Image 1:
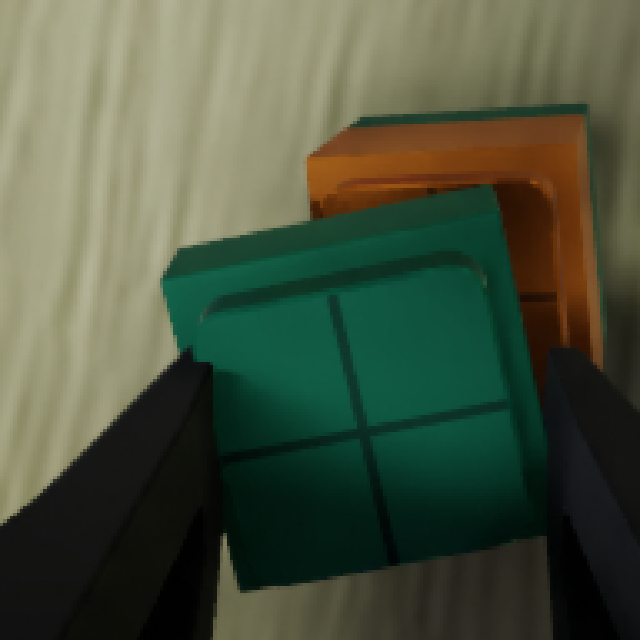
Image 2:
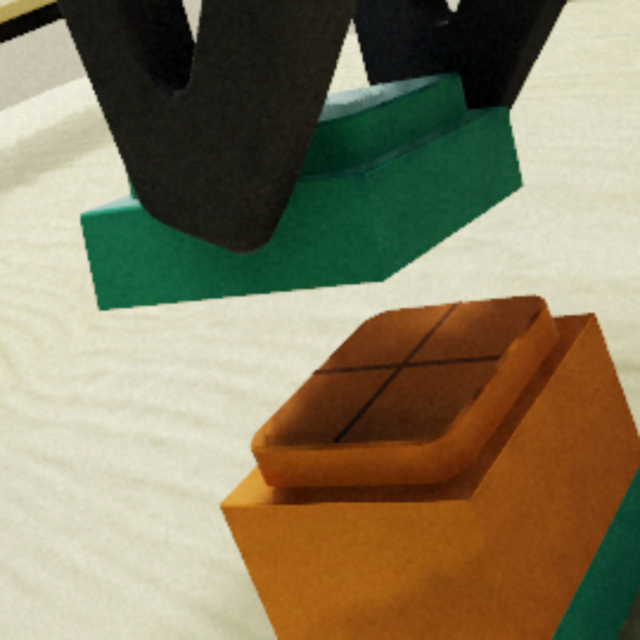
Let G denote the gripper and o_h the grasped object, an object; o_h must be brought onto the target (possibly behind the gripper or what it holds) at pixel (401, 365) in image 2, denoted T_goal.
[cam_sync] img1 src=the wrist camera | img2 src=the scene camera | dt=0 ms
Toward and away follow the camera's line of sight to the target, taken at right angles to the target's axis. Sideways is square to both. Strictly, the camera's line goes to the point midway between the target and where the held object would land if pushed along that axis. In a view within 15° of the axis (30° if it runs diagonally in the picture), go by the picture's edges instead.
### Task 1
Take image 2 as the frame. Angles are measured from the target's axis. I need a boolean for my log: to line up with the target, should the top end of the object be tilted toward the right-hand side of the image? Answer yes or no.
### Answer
no
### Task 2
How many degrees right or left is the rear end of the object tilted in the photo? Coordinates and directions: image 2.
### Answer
10° right.
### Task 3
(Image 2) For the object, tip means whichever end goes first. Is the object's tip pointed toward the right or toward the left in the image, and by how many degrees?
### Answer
Toward the left, 10°
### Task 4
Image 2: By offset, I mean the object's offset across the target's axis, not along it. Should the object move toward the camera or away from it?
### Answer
away
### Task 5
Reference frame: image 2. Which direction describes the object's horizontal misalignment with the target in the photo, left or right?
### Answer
Left
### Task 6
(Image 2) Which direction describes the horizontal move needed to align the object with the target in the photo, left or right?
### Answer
Right
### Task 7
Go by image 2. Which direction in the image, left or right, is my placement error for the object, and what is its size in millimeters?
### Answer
Left, 2.4 mm
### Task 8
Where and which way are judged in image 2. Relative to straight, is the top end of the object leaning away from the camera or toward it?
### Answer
It leans 7 degrees away from the camera.
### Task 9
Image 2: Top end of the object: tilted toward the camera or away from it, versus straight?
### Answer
Away
